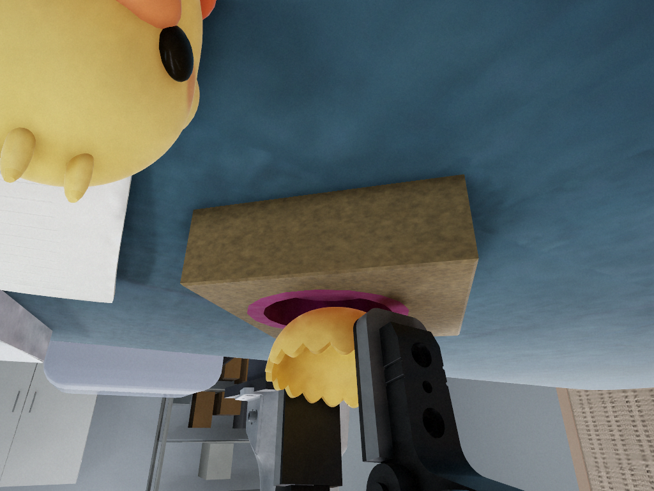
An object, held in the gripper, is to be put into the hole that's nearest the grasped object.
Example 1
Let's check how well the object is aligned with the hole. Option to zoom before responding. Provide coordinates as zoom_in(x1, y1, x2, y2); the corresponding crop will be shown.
zoom_in(240, 220, 490, 470)
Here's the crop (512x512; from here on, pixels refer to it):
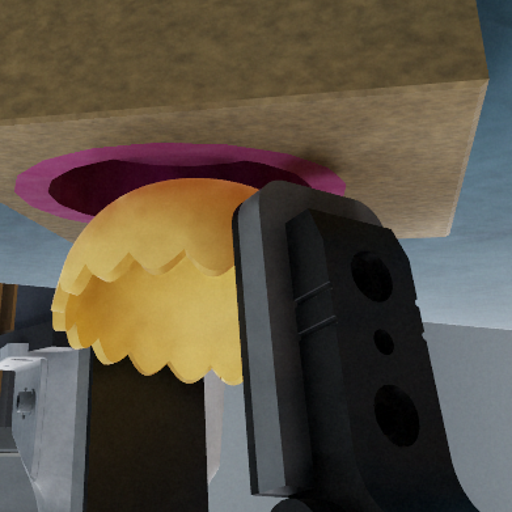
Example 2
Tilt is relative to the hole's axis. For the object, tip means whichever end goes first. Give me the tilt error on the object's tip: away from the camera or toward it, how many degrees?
Away from the camera, 15°
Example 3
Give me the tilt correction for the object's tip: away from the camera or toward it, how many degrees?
Toward the camera, 15°
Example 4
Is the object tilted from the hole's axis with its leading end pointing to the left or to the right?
Right
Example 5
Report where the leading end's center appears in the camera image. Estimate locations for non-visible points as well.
(206,216)
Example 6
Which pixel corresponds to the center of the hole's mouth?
(179,195)
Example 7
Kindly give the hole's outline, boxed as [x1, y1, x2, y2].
[48, 155, 311, 225]
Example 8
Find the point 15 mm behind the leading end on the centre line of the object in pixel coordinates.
(200,300)
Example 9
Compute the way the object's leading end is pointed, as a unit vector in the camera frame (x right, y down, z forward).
[0.08, -0.76, 0.65]
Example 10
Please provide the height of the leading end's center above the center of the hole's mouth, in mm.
3.7 mm
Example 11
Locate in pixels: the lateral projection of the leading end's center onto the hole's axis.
(179,216)
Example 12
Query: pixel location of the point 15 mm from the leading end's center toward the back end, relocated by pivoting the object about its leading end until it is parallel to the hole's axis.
(206,307)
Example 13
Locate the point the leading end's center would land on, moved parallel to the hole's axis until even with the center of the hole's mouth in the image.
(206,195)
